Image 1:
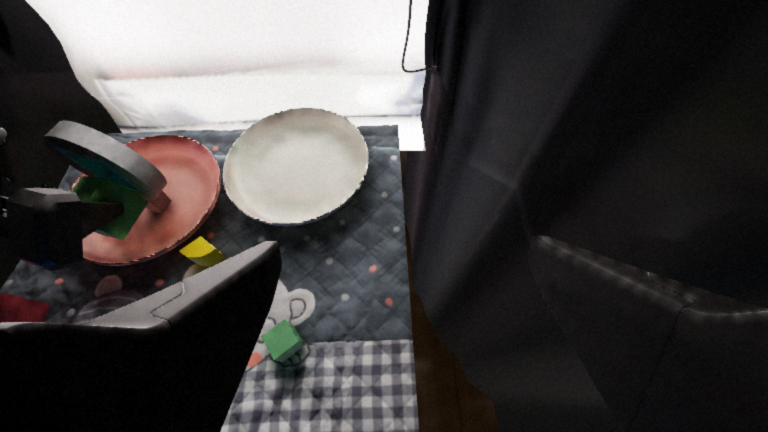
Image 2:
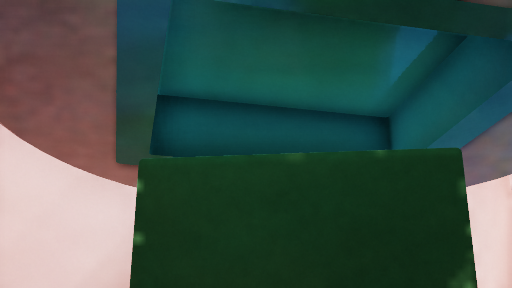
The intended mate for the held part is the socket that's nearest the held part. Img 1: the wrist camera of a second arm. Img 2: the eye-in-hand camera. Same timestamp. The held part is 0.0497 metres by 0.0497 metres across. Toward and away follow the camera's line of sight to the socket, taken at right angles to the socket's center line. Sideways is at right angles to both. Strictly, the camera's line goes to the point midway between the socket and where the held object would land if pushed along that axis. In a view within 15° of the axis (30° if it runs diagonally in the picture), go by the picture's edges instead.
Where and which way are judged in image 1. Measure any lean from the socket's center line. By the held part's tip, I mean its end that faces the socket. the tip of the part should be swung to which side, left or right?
right

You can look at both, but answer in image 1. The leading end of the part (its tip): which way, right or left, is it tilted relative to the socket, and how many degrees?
Left, 3°

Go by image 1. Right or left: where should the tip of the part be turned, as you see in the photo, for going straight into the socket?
right

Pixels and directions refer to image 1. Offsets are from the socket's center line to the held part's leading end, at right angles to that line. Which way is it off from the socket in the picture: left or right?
Right

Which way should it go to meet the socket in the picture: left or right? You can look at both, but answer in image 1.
Left

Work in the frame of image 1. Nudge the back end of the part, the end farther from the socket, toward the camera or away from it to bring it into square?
Toward the camera

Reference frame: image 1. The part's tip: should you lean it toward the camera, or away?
away

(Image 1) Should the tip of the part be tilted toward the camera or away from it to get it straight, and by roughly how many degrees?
Away from the camera, 2°

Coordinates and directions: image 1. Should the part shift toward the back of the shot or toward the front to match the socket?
Toward the front
